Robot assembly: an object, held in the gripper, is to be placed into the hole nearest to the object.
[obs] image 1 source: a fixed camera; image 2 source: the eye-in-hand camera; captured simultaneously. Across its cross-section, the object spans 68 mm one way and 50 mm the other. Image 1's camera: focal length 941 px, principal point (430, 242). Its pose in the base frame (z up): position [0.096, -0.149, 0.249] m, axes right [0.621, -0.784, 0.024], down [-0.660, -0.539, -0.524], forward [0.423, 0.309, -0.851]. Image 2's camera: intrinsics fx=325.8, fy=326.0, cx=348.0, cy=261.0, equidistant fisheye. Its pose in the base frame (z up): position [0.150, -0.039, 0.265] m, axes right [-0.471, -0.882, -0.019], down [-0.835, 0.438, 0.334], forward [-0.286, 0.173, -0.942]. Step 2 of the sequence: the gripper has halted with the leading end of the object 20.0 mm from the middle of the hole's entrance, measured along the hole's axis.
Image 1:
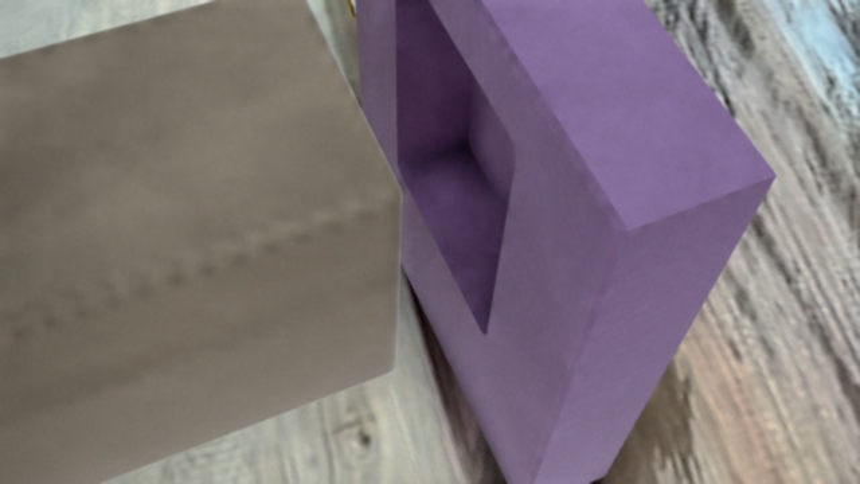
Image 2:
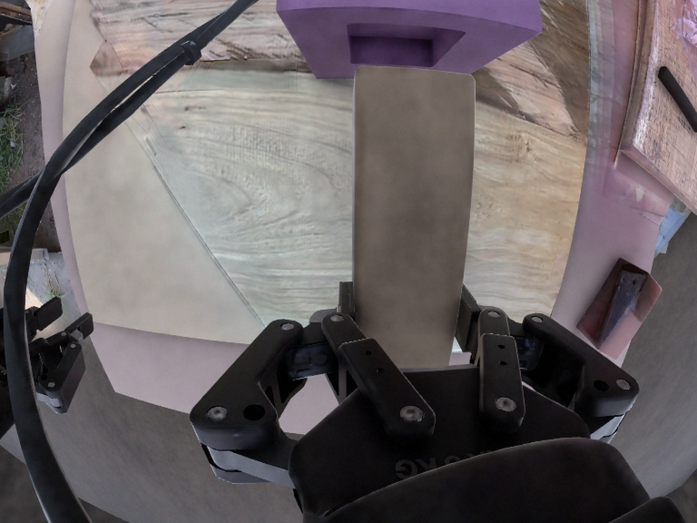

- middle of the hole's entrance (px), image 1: (444, 160)
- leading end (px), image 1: (354, 191)
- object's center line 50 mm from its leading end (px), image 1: (93, 277)
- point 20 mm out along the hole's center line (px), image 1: (351, 191)
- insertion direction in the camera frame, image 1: [0.92, -0.33, 0.23]
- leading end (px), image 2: (404, 83)
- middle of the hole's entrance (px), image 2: (398, 48)
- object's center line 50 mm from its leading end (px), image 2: (402, 181)
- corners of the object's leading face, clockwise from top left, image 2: (356, 64), (475, 73), (434, 97), (353, 93)
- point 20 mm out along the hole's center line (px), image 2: (398, 84)
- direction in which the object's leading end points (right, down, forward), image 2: [0.00, -0.95, -0.32]
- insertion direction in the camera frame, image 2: [0.00, -0.94, -0.33]
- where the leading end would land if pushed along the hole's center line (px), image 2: (403, 46)
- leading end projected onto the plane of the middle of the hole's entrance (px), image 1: (449, 159)
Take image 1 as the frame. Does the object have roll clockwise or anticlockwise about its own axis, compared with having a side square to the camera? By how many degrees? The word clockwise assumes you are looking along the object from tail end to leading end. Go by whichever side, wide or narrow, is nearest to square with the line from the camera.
anticlockwise, 32°
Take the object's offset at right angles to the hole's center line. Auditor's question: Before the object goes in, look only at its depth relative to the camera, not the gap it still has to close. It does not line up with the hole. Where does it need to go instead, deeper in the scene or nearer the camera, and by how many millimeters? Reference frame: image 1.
Deeper in the scene, 4 mm
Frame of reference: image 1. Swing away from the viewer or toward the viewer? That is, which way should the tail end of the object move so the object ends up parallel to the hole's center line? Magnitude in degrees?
0°
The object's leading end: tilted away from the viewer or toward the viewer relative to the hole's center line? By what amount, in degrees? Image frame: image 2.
away, 1°
